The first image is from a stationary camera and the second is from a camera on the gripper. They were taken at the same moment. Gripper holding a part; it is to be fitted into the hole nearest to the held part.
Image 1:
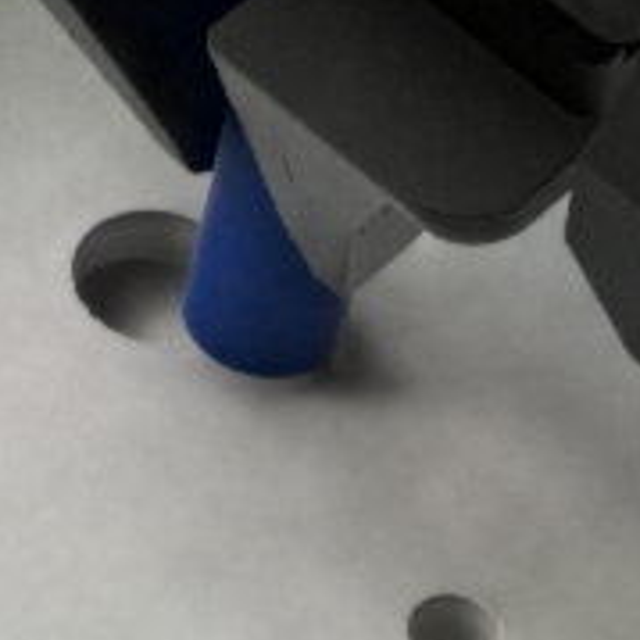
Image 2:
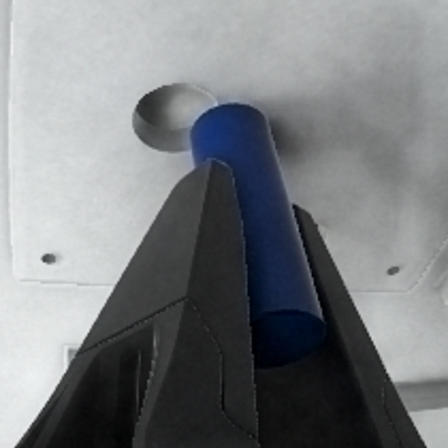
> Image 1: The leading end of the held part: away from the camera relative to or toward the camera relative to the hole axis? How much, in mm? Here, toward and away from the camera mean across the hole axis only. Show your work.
Image 1: leading end at (262, 319), hole at (159, 276)
Image 2: leading end at (229, 133), hole at (177, 120)
Let g be the gap along the axis, d the offset away from image 1's camera, and s the offset to the right in image 1
s ≈ 10.8 mm
In image 1 it looks -2.0 mm out along the axis: 0.66 g + 0.75 d - 0.01 s = -2.0
In image 2 it looks 3.7 mm out along the axis: 0.64 g - 0.76 d + 0.13 s = 3.7
Solving: g = 0.3 mm, d = -2.8 mm
So: Toward, 2.8 mm
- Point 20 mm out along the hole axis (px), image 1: (189, 142)
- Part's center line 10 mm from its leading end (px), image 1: (279, 252)
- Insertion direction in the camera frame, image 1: [-0.18, 0.61, 0.77]
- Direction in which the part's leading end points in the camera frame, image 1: [-0.19, 0.62, 0.76]
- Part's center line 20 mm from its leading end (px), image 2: (244, 205)
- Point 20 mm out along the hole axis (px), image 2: (184, 193)
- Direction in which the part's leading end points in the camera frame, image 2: [-0.17, -0.66, 0.73]
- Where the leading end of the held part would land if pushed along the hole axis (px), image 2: (229, 132)
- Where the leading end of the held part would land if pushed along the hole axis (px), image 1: (261, 321)
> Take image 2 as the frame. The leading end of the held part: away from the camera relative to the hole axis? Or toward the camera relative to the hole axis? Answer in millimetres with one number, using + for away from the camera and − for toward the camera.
5.1
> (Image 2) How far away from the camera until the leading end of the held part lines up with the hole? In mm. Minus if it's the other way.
-5.1
